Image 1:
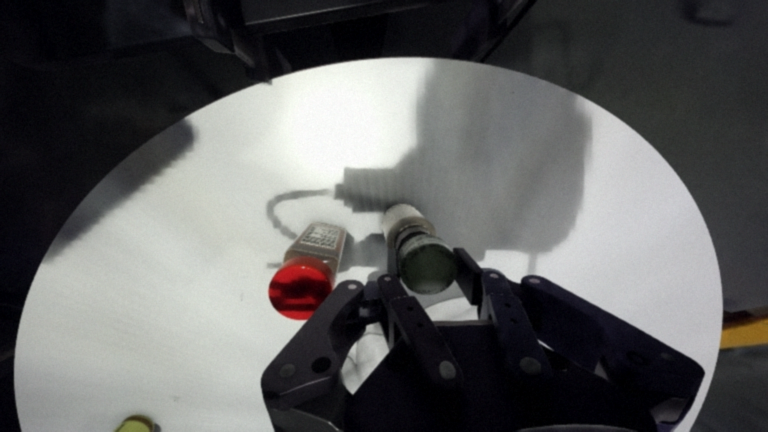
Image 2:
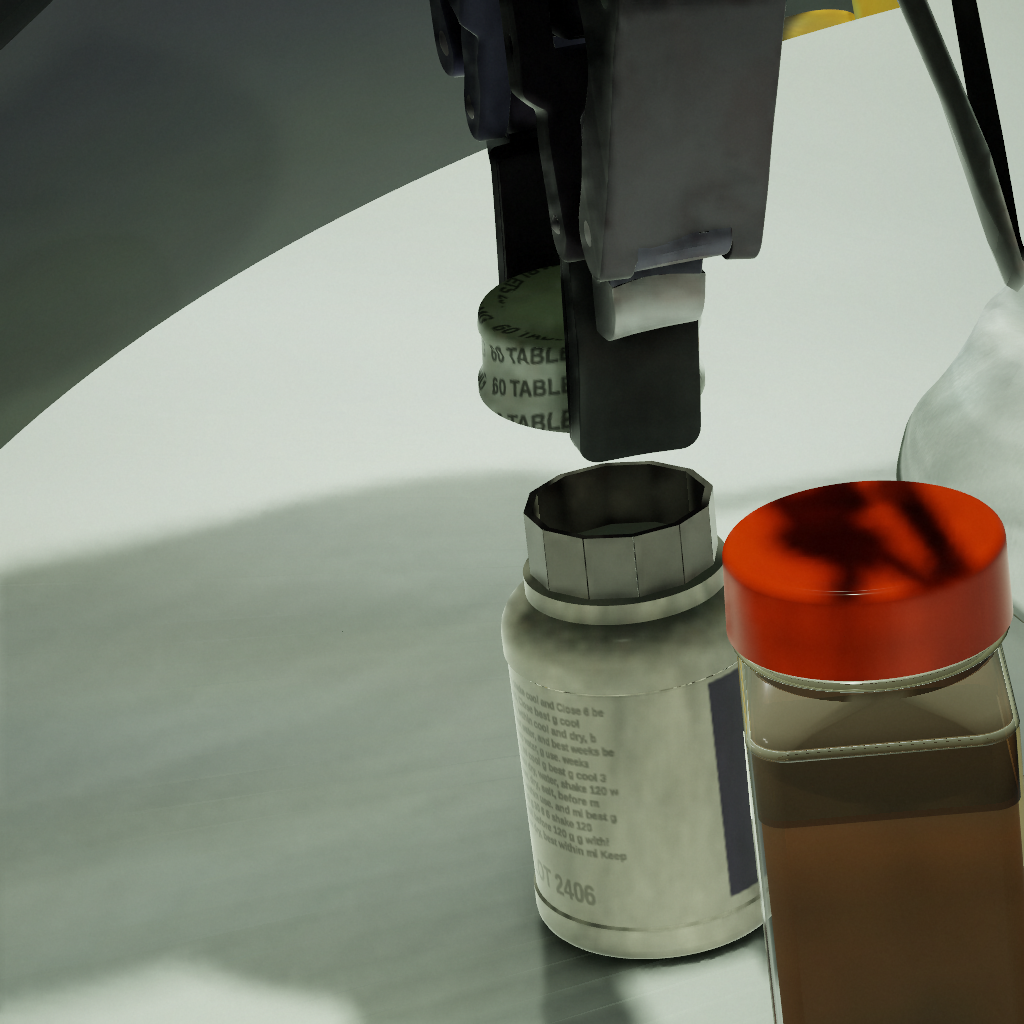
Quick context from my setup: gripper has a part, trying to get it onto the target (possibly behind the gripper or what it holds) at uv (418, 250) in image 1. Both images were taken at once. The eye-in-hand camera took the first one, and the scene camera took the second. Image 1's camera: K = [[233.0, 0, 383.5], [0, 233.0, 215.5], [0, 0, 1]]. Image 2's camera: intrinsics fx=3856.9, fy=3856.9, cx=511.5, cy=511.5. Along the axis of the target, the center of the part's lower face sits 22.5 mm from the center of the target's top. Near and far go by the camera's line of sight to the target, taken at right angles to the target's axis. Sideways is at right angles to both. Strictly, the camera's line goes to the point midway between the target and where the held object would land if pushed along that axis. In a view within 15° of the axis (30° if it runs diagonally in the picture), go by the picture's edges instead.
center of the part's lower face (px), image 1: (424, 259)
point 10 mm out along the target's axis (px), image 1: (421, 255)
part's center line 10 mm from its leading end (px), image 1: (427, 266)
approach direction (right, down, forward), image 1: [-0.09, -0.24, 0.97]
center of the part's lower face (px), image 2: (591, 383)
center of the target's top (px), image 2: (617, 497)
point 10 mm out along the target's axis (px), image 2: (611, 446)
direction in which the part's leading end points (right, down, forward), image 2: [0.04, 0.89, 0.46]
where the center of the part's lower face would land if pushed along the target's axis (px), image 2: (605, 501)
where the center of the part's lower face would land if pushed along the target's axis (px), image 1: (417, 248)
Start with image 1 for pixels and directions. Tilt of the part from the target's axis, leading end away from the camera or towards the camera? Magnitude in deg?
1° towards
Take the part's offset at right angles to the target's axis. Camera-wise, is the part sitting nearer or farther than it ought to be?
nearer
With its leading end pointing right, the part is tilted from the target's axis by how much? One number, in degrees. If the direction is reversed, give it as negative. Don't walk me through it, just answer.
+5
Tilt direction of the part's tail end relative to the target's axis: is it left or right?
left
